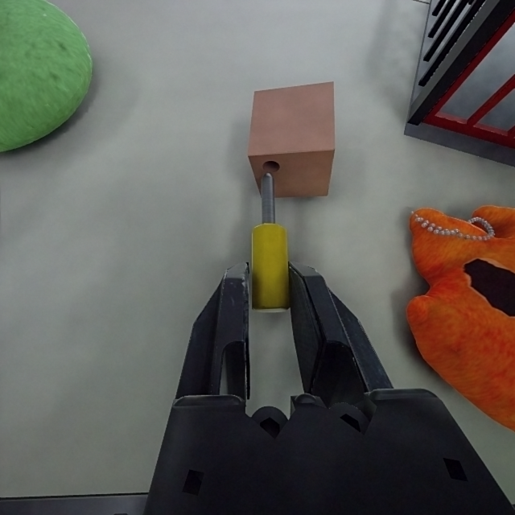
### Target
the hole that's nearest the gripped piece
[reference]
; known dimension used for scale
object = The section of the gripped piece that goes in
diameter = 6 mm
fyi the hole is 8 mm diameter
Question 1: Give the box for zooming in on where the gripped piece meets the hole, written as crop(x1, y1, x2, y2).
crop(210, 140, 310, 240)
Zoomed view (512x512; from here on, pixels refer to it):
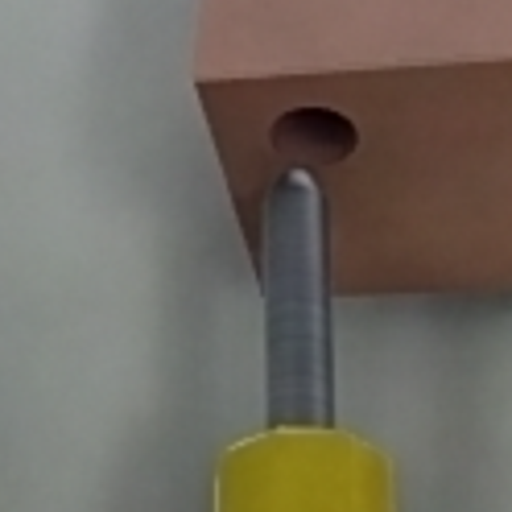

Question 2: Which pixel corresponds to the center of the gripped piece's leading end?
[295, 181]

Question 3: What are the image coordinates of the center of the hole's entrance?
[313, 137]

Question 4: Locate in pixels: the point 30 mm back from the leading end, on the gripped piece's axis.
[302, 483]

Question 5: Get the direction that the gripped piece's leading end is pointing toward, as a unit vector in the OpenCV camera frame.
[0.00, -0.95, 0.32]

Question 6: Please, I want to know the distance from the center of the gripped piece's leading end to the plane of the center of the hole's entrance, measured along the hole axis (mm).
2.5 mm

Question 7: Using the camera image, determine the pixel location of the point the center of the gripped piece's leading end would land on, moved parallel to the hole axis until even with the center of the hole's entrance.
[297, 158]

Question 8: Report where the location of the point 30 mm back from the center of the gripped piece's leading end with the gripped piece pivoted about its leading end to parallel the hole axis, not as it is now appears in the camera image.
[272, 486]

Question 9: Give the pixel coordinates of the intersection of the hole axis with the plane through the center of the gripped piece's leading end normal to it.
[312, 160]

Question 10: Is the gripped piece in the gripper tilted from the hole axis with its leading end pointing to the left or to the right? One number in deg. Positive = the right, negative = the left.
-4.7

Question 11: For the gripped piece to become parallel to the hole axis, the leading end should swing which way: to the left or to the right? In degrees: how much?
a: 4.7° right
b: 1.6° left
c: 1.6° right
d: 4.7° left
a

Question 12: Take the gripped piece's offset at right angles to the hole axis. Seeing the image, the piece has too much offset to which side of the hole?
The left

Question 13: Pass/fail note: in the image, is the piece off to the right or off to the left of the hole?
Off to the left

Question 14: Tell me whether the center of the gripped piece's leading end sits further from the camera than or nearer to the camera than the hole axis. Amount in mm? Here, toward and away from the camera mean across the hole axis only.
Further, 3.0 mm

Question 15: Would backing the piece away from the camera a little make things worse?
Yes

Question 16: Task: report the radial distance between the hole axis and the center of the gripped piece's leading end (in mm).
3.3 mm

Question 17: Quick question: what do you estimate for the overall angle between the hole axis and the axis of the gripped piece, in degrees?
5.0°
